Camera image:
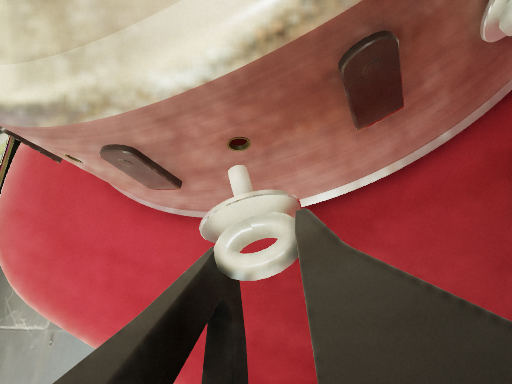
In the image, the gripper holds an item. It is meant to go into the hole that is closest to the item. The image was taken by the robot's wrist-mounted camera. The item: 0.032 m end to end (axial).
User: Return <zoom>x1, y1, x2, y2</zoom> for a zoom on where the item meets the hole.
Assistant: <zoom>70, 80, 330, 340</zoom>
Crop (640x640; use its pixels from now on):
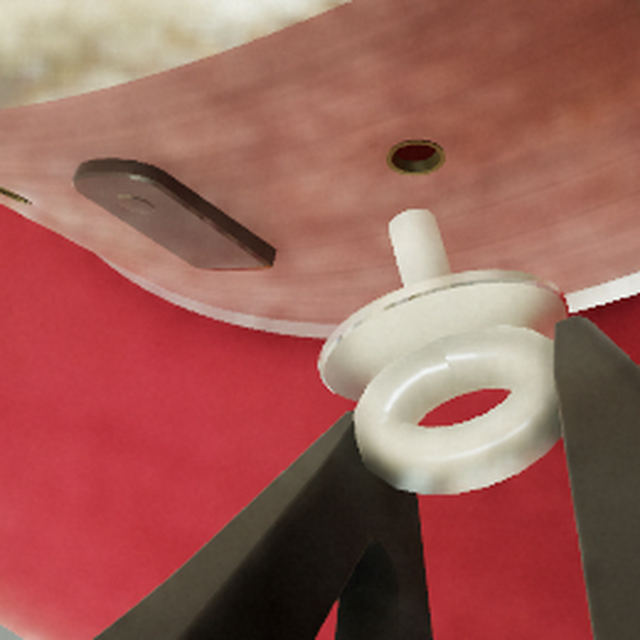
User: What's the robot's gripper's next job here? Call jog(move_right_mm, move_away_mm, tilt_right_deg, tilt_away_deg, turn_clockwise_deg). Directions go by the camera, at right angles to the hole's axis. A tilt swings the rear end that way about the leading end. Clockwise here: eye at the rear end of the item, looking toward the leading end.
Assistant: jog(0.9, 8.0, -11, 4, 0)
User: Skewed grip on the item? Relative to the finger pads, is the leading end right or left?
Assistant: Left
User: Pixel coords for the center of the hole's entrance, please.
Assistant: [416, 159]
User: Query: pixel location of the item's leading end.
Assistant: [411, 223]
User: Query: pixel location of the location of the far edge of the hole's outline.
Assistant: [416, 173]
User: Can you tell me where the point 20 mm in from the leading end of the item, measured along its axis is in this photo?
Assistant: [455, 377]
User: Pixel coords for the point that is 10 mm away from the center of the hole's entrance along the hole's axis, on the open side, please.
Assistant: [419, 224]
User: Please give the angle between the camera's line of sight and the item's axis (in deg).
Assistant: 57
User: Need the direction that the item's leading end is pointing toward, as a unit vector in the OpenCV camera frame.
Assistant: [-0.26, -0.84, 0.48]
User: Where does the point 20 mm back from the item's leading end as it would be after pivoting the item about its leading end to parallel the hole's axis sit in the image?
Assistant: [419, 387]
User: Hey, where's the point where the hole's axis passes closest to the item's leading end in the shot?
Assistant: [421, 255]
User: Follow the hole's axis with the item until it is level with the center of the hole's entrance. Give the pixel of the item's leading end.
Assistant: [406, 122]
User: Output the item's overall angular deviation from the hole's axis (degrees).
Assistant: 12
